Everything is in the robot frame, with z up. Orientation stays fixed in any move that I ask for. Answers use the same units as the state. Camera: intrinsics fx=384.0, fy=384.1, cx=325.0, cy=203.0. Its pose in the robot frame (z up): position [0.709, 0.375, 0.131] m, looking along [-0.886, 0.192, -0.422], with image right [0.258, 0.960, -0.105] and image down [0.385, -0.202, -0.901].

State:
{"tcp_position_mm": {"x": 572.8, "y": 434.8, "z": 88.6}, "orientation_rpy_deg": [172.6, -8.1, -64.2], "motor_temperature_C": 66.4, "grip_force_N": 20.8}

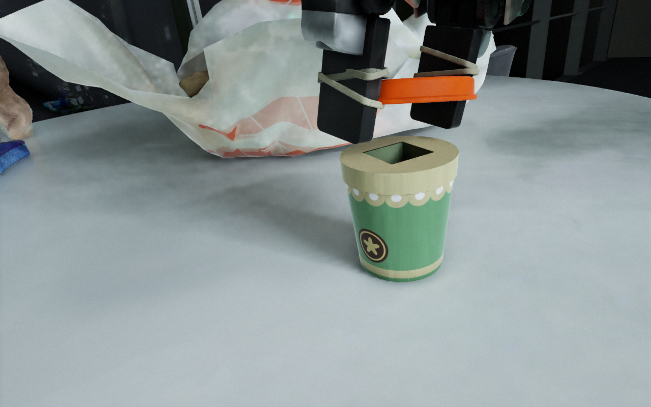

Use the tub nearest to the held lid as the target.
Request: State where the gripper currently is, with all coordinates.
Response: {"x": 572.8, "y": 434.8, "z": 88.6}
